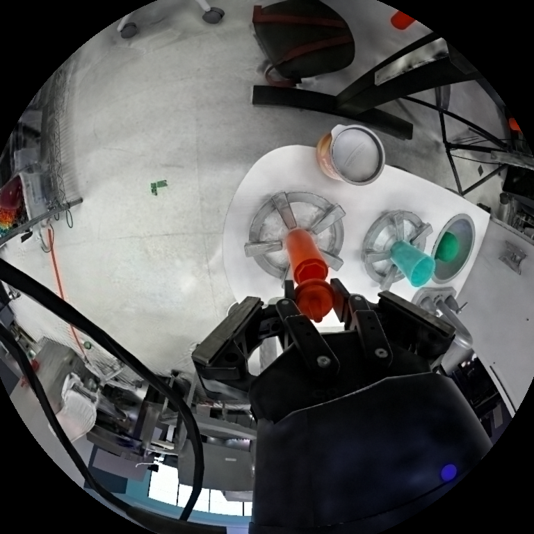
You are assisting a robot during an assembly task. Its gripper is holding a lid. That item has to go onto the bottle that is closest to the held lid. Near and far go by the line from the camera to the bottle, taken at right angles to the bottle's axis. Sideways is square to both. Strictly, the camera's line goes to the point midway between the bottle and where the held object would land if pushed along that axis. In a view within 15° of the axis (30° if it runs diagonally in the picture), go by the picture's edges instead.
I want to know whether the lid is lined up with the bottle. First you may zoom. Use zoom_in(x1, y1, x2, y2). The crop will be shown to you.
zoom_in(250, 220, 360, 330)
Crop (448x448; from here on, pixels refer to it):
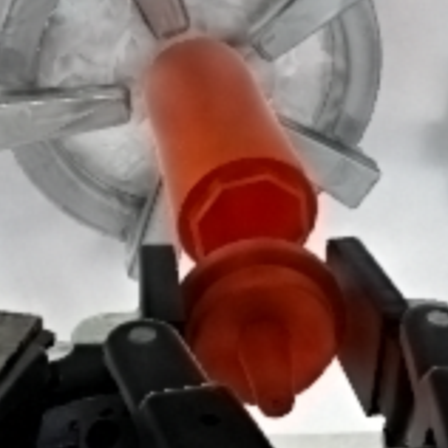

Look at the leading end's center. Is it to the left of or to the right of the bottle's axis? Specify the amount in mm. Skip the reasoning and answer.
Left, 6 mm

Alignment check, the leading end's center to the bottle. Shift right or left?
Right

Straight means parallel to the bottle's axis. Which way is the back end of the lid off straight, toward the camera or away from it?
Toward the camera, by 12°.

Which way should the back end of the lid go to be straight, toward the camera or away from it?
Away from the camera, by 12°.

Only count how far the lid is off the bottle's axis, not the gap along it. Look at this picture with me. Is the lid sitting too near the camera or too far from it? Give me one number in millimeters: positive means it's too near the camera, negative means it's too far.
+3 mm

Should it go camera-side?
No.
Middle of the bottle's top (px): (251, 228)
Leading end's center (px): (256, 317)
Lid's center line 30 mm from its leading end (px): (282, 398)
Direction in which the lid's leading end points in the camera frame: [0.06, -0.32, 0.95]
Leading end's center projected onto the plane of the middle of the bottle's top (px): (225, 228)
